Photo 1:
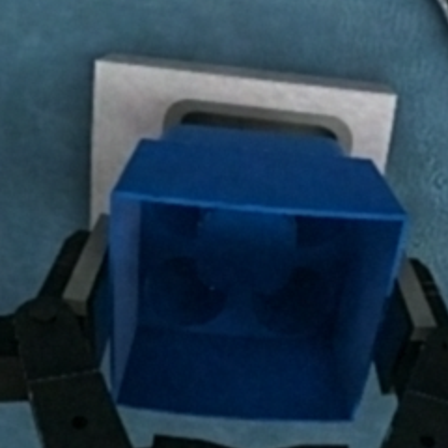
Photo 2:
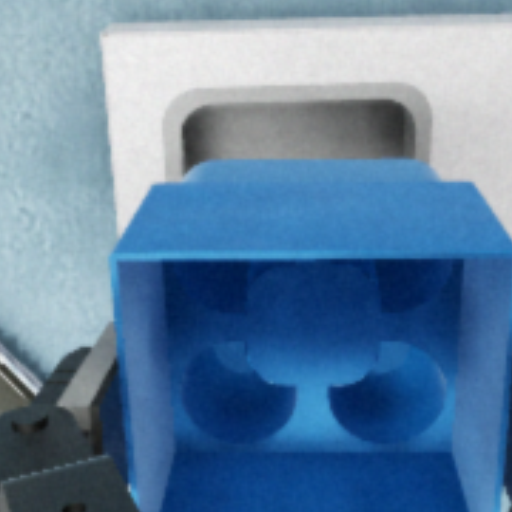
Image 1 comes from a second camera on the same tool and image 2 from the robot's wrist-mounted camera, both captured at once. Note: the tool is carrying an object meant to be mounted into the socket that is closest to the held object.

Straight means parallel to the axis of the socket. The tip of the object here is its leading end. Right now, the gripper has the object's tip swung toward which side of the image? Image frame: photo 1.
Left

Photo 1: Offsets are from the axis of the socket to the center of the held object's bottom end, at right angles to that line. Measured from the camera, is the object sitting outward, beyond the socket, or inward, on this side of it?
Inward
